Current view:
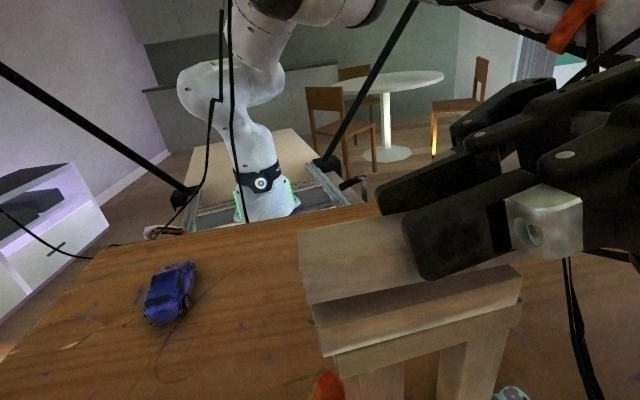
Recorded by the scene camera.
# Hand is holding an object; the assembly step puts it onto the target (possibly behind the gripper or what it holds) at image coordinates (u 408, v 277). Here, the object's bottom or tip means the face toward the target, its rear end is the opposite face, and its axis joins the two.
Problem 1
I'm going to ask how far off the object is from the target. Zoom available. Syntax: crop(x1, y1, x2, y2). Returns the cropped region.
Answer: crop(230, 70, 560, 400)
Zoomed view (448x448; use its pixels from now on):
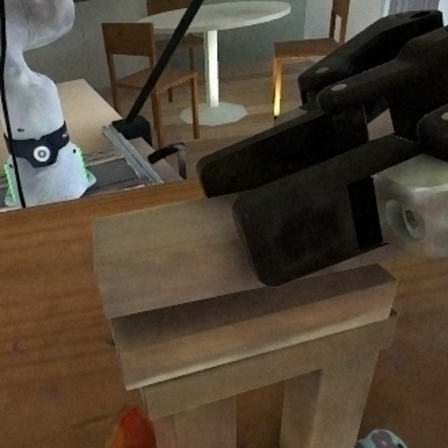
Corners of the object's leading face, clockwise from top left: (101, 261), (350, 211), (414, 256), (105, 320)
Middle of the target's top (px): (242, 282)
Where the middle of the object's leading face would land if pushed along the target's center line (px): (242, 283)
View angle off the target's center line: 47 degrees
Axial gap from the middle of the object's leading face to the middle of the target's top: 8.5 mm
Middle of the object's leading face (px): (242, 259)
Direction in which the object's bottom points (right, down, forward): [0.17, 0.91, 0.38]

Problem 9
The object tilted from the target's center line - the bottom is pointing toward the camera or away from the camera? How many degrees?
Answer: Toward, 5 degrees
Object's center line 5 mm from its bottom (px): (241, 243)

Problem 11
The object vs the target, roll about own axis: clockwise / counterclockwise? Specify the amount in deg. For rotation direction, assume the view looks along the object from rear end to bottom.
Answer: Clockwise, 5 degrees

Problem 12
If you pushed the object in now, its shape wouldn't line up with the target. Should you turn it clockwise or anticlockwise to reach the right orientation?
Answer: Turn it anticlockwise.

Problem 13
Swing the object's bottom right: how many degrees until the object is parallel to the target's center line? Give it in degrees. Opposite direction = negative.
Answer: -4

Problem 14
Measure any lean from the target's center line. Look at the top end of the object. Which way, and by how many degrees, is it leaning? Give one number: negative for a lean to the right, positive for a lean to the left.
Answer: +4°
